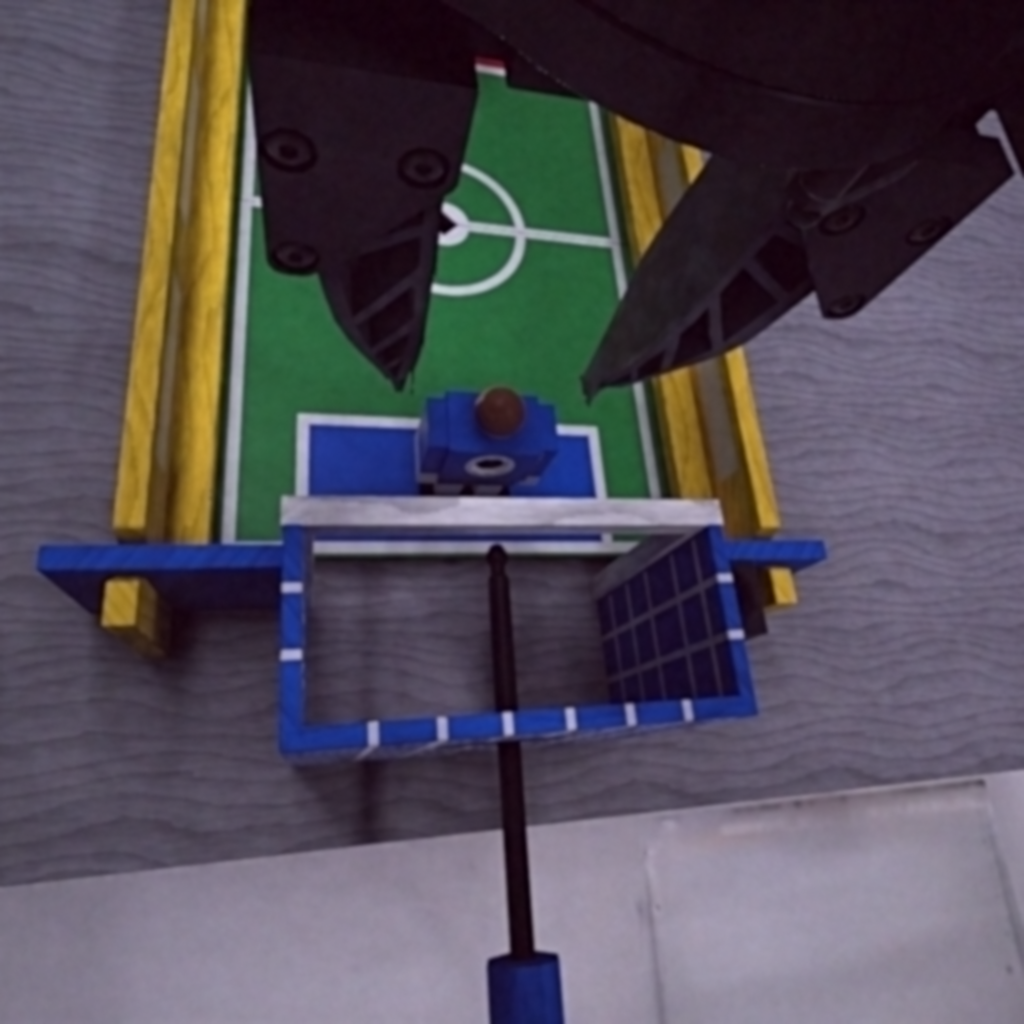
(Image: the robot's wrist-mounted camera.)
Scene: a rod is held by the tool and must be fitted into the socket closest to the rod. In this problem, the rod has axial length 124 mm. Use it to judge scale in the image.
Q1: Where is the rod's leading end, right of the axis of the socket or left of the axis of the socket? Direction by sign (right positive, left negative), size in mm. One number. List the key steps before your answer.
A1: Leading end at (496, 544), socket at (489, 466)
Gap along the axis ≈ 20.5 mm
Pushed straight in, it lands at (489, 463)
Its miss has a component of 0.2 px right
Scale that way ≈ 4.11 px/mm
Offset = 0.2 / 4.11 = 0.0 mm
Answer: 0.0
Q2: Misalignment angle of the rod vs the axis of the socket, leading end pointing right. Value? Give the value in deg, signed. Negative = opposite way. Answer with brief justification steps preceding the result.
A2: Leading end at (496, 544)
50 mm back along its center line: (510, 771)
If it were straight, that would be at (513, 771)
The difference has a component of 3.1 px left
At about 4.77 px/mm, that's 3.1 / 4.77 = 0.6 mm
Its tail end leans asin(0.6 / 50) = 1° that way, so its leading end points right
Answer: +1
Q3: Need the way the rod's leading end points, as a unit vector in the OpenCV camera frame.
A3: [-0.07, -0.93, 0.35]
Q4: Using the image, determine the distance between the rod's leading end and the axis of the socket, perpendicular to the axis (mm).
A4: 1.5 mm
